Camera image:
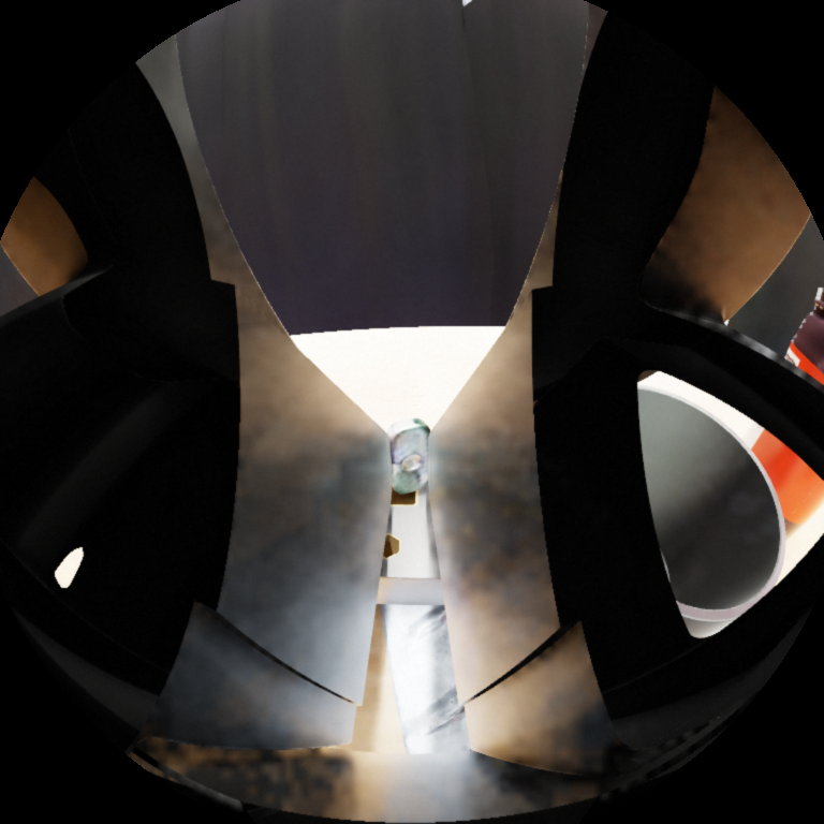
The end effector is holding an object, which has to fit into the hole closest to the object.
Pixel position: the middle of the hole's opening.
(392, 494)
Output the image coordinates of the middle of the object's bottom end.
(410, 488)
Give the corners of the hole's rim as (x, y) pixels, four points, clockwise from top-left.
(370, 484), (416, 485), (415, 505), (367, 504)
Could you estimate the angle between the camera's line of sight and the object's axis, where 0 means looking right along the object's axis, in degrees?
45
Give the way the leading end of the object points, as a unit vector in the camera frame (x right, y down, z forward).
[0.02, 0.86, 0.51]
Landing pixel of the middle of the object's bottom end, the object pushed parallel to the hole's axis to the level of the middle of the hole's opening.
(410, 491)
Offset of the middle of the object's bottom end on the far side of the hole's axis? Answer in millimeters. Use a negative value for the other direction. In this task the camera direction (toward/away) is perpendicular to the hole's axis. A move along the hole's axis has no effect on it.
0.4
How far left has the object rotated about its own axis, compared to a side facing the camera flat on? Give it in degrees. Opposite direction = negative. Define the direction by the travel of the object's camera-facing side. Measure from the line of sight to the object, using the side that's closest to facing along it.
-20
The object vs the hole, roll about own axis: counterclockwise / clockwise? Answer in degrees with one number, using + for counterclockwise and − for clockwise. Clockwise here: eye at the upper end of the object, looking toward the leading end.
24
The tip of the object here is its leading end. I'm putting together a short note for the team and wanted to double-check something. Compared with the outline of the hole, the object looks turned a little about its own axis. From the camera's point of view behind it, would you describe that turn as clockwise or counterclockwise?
Counterclockwise
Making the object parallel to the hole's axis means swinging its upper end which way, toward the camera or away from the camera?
Toward
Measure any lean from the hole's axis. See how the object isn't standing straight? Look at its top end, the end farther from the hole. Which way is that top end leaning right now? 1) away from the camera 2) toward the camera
1
